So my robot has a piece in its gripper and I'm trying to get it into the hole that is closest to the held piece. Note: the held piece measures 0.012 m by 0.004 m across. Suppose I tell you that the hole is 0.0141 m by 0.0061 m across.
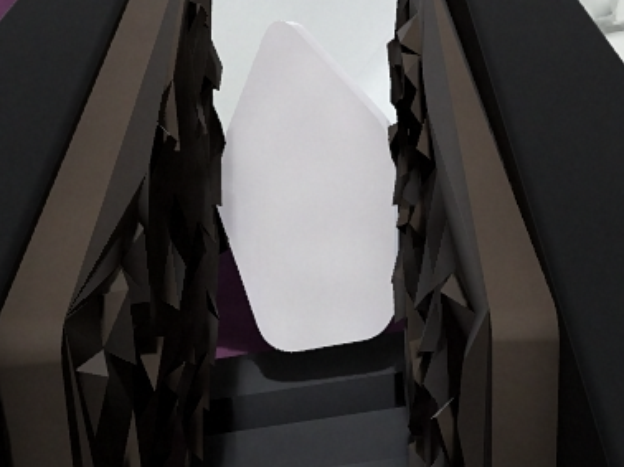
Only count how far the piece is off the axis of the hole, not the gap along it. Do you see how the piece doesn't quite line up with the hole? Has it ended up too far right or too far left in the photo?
It's ended up too far right.
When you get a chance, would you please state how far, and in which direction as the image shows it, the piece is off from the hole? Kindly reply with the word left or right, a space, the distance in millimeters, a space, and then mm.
right 3 mm
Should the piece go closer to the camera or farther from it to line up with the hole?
Closer
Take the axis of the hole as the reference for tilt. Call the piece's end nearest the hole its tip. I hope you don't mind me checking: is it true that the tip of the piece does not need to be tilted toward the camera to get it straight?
Yes
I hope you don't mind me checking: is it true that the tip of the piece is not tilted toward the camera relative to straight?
No
